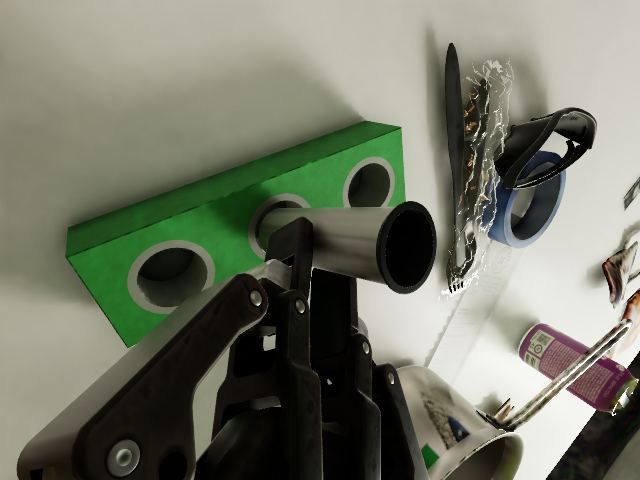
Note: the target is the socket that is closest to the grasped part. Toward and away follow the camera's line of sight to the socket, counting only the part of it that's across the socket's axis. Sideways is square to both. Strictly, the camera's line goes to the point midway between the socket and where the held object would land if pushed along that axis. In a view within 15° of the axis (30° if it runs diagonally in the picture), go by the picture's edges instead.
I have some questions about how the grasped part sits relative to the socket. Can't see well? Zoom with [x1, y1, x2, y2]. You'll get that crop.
[180, 160, 420, 400]
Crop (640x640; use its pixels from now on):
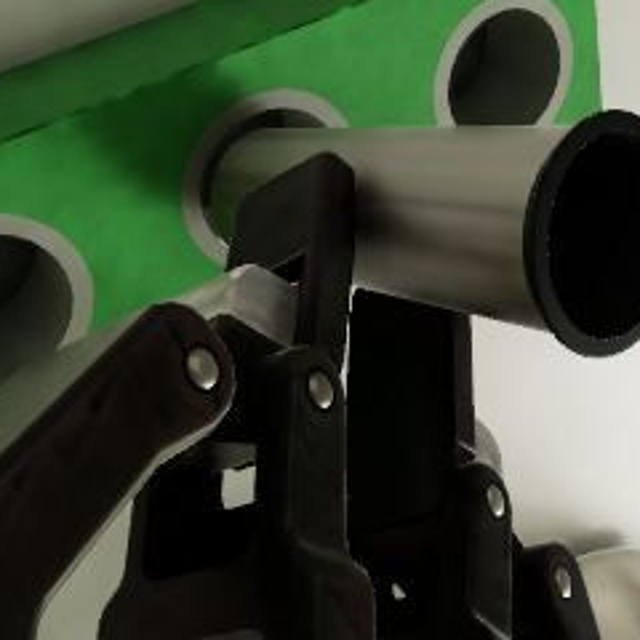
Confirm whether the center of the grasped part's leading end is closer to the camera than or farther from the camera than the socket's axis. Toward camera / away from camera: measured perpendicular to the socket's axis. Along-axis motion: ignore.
Closer
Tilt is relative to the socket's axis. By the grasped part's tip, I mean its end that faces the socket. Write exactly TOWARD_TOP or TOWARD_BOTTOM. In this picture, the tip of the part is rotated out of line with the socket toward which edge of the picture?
TOWARD_BOTTOM
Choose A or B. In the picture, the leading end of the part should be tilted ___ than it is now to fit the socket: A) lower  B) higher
B
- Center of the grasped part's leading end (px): (268, 196)
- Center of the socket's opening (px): (274, 183)
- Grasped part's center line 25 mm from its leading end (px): (347, 205)
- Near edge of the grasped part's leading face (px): (219, 158)
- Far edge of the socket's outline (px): (322, 223)
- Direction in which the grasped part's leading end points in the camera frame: [-0.64, -0.08, 0.76]
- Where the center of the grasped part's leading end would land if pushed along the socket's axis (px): (259, 188)
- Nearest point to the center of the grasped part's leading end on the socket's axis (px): (283, 191)
